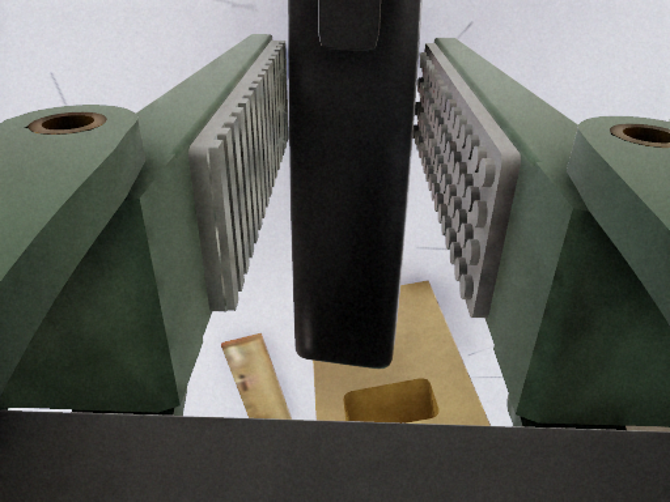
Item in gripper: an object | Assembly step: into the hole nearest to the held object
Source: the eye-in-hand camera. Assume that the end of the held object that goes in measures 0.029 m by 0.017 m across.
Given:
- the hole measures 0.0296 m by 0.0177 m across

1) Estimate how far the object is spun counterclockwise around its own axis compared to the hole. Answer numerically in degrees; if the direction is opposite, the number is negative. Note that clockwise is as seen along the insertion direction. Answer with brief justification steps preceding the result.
Across its leading end, its midline runs from (300, 341) to (392, 353)
Matched to the hole, that would run from (299, 349) to (392, 345)
So it's rolled about 15° clockwise
=> -15

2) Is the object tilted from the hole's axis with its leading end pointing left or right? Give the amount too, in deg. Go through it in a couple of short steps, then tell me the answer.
Leading end at (345, 347)
50 mm back along its center line: (350, 198)
If it were straight, that would be at (313, 198)
The difference has a component of 36.2 px right
At about 3.93 px/mm, that's 36.2 / 3.93 = 9.2 mm
Its back end leans asin(9.2 / 50) = 11° that way, so its leading end points left
=> 11 degrees left

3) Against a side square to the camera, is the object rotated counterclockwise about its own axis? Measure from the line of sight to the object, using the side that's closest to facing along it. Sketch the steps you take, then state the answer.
Across its leading end, its midline runs from (300, 341) to (392, 353)
Square to the camera, that would run from (299, 345) to (392, 348)
So it's rolled about 8° clockwise
=> no

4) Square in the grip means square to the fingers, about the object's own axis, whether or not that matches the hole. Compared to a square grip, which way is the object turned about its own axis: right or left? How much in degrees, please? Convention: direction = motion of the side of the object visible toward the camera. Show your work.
Across its leading end, its midline runs from (300, 341) to (392, 353)
Square in the fingers, that would run from (299, 345) to (392, 348)
So it's rolled about 9° left
=> 9 degrees left

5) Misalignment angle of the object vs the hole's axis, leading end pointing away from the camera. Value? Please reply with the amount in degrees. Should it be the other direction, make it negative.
2

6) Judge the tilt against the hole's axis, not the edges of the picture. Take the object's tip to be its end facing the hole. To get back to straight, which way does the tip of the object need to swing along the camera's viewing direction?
Toward the camera

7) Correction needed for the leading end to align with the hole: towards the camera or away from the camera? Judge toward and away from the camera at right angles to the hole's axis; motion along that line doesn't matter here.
towards

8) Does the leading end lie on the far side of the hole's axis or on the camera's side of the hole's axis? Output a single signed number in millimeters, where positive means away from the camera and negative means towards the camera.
1.6

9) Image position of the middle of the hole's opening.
(389, 404)

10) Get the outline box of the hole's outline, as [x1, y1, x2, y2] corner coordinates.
[342, 376, 441, 434]

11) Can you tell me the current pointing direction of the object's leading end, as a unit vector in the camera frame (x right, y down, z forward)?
[-0.01, 0.85, 0.52]

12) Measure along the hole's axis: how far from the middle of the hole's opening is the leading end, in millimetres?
25.4 mm

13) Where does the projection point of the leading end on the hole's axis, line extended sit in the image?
(379, 344)

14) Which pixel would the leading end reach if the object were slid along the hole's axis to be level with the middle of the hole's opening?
(358, 406)
